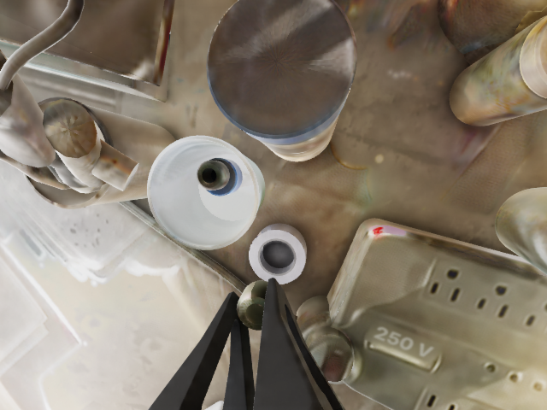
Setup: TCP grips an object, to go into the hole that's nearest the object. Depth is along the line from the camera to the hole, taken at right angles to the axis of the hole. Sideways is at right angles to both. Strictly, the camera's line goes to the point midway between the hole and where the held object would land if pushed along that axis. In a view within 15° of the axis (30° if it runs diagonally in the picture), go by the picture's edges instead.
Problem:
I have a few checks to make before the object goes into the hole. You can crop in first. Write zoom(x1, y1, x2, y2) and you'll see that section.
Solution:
zoom(190, 190, 320, 320)
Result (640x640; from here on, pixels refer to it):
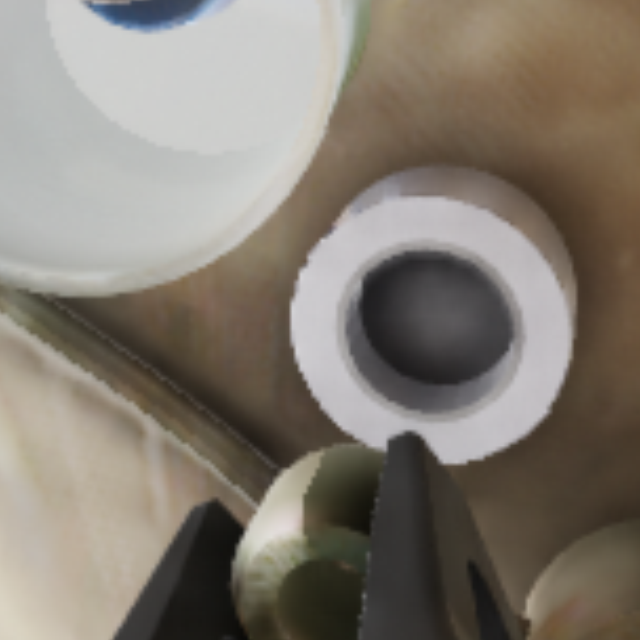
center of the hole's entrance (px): [429, 332]
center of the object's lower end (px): [358, 527]
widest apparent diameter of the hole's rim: 173 px
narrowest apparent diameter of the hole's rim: 161 px
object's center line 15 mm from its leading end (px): [332, 597]
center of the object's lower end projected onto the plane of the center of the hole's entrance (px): [397, 426]
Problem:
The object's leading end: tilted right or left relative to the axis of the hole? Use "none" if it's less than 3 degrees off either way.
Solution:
none
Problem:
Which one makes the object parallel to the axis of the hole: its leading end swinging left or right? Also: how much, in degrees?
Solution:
right, 1 degree
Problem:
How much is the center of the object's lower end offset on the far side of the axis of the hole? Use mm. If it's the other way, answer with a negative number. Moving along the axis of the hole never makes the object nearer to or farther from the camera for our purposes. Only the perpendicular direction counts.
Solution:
15.7
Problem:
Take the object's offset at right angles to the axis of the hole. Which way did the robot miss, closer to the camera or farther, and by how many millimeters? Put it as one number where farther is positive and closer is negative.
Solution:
+15.7 mm
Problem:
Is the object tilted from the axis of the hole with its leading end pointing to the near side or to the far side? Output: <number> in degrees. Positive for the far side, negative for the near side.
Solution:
0
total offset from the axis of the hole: 15.7 mm
